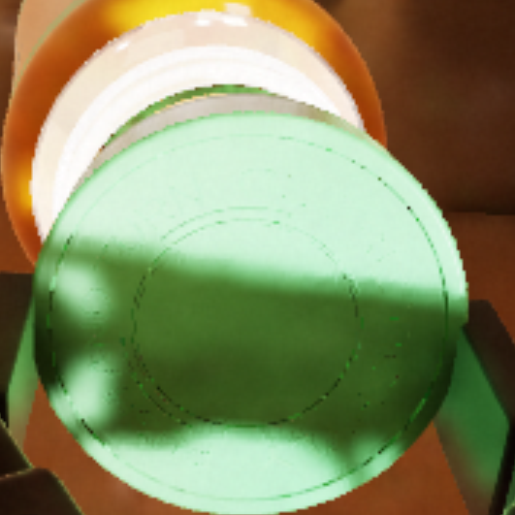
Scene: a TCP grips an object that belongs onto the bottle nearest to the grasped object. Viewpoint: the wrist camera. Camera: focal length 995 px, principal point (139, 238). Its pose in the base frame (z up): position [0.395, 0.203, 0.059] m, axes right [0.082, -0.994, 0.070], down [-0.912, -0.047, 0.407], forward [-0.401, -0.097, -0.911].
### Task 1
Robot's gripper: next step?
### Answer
Tilt the object's back end 4.2° to the right and 7.4° further from the camera, pivoting on its leading end. Then push it straight on.
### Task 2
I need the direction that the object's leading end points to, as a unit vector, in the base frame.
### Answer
[-0.09, -0.12, -0.99]
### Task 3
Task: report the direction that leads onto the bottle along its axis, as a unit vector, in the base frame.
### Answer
[0.00, 0.00, -1.00]
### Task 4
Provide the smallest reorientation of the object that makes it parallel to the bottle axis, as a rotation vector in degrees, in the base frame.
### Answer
[7, -5, 0]
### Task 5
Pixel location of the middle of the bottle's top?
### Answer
(222, 238)
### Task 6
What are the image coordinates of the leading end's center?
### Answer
(239, 285)
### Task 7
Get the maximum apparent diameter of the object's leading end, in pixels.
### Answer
388
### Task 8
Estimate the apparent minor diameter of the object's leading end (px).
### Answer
360
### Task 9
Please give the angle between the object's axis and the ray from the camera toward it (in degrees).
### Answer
21.5
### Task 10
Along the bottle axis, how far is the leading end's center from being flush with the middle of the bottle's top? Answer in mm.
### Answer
19.1 mm
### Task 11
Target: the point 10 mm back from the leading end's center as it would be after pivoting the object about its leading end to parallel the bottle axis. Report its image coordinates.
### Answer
(249, 312)
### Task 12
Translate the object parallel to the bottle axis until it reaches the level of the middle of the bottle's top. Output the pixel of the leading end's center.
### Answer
(224, 241)
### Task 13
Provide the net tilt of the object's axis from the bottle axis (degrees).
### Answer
8.5
